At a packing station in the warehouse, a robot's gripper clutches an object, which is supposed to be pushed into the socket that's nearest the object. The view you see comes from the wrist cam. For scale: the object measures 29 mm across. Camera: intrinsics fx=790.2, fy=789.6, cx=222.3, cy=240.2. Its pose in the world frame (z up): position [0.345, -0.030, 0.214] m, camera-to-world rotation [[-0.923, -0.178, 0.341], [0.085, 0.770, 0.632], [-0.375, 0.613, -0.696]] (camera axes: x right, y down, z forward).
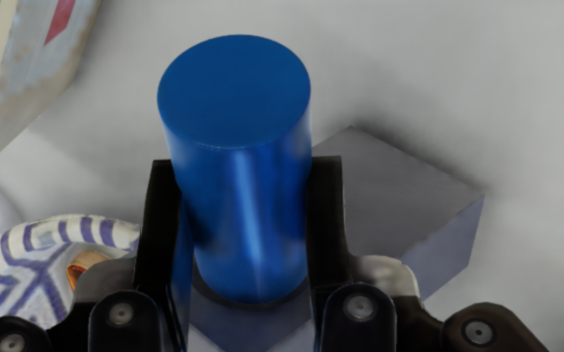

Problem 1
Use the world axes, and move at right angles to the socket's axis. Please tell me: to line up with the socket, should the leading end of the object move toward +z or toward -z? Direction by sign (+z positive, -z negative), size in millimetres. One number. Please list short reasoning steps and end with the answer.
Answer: Move to the right ≈ -1.0 mm, along [-0.94, 0.06, -0.35]
Move away from the viewer ≈ 3.2 mm, along [0.35, -0.02, -0.94]
z: -1.0 × -0.35 + 3.2 × -0.94 = -2.7 mm
Answer: -2.7
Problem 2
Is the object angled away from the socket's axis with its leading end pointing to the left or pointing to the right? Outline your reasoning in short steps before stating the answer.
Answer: Leading end at (254, 253)
50 mm back along its center line: (237, 122)
If it were straight, that would be at (255, 75)
The difference has a component of 17.7 px to the left
At about 4.93 px/mm, that's 17.7 / 4.93 = 3.6 mm
Its back end leans asin(3.6 / 50) = 4° that way, so its leading end points to the right
Answer: Right
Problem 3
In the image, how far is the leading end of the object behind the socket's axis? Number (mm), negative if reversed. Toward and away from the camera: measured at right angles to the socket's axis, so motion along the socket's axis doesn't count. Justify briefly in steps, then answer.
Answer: Leading end at (254, 253), socket at (250, 262)
Gap along the axis ≈ 5.9 mm
Pushed straight in, it lands at (254, 271)
Its miss has a component of 8.4 px toward the viewer
Scale that way ≈ 2.65 px/mm
Offset = 8.4 / 2.65 = 3.2 mm
Answer: -3.2
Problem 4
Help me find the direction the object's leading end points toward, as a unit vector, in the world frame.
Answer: [0.10, 0.95, -0.30]
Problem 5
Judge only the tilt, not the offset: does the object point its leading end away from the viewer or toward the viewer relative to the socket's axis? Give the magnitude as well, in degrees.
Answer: Away, 17°
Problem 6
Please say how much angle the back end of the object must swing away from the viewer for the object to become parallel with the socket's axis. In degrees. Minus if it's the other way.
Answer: 17
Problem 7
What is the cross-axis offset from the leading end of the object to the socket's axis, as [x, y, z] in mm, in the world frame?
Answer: [2.1, -0.1, -2.6]
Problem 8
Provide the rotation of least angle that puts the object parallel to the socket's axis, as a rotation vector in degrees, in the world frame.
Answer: [17, -1, 2]
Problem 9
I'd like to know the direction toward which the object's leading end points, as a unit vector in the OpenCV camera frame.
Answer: [0.10, 0.53, 0.84]
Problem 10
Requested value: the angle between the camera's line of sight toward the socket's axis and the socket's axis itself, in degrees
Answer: 48°
